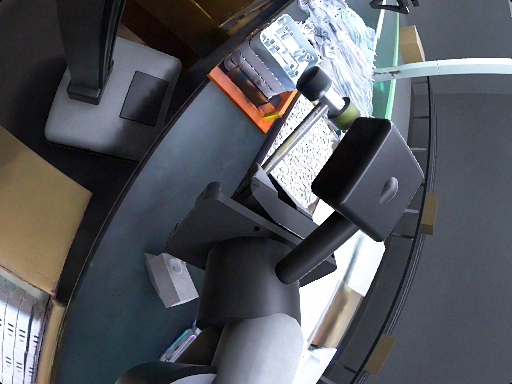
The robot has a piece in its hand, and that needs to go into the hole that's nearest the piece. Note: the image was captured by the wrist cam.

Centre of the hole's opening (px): (175, 265)
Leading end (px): (183, 261)
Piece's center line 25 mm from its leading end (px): (192, 252)
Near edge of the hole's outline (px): (172, 267)
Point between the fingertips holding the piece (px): (258, 171)
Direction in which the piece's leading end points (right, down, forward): [-0.63, 0.67, 0.40]
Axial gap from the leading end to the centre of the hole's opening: 14.2 mm
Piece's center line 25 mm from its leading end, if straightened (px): (198, 253)
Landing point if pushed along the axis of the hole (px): (175, 266)
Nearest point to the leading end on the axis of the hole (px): (183, 261)
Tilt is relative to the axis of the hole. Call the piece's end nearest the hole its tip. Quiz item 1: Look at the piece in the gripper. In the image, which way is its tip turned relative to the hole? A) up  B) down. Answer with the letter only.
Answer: B
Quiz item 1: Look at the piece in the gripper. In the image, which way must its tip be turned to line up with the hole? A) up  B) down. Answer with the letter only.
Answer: A
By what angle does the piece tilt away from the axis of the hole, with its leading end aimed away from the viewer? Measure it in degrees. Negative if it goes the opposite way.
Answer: 20
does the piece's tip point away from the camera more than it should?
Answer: yes
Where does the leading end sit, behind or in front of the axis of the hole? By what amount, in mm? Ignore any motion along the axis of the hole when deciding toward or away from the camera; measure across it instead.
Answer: Can't tell exactly from this view: somewhere between 3.0 mm in front and 8.0 mm behind. A closer look or another angle would help.
